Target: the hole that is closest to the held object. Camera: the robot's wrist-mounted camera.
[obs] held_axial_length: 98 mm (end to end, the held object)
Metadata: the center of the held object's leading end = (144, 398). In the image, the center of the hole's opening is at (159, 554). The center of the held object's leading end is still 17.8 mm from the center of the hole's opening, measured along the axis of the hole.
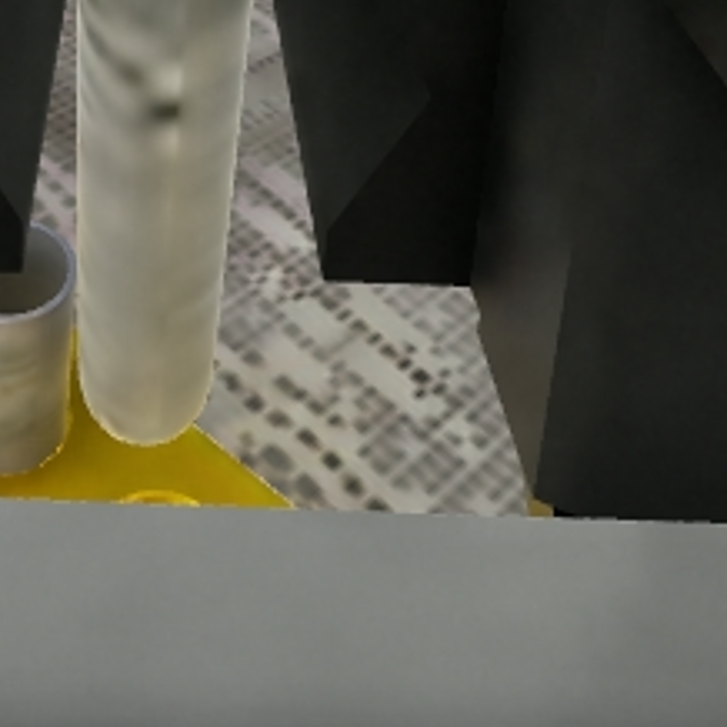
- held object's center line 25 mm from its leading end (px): (151, 262)
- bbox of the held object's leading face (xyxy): [89, 348, 198, 452]
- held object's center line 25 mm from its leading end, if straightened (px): (154, 237)
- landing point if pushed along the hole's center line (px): (137, 501)
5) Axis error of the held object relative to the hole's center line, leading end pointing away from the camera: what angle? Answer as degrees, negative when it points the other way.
8
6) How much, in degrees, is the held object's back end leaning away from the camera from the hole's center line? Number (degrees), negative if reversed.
-8
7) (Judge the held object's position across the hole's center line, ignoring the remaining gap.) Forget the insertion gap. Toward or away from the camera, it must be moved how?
Toward the camera
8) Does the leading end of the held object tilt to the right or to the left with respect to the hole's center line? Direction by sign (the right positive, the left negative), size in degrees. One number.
0
